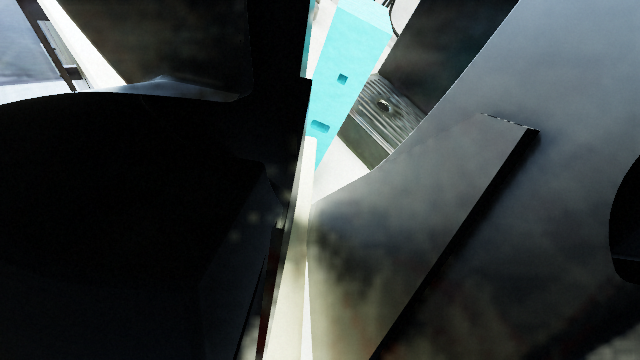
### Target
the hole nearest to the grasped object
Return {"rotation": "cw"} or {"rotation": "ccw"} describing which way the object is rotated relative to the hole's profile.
{"rotation": "ccw"}

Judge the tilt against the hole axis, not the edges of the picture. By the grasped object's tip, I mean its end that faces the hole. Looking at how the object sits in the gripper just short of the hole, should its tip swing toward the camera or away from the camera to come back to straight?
Its tip should swing 2° away from the camera.

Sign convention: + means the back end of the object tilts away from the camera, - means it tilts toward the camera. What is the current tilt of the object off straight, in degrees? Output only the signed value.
+2

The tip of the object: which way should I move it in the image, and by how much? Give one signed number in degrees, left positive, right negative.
-6°

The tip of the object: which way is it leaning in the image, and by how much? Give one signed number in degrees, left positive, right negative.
6°

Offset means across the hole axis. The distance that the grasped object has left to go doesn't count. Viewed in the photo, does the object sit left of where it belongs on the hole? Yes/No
Yes

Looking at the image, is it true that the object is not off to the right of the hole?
Yes

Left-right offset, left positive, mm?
4.6 mm
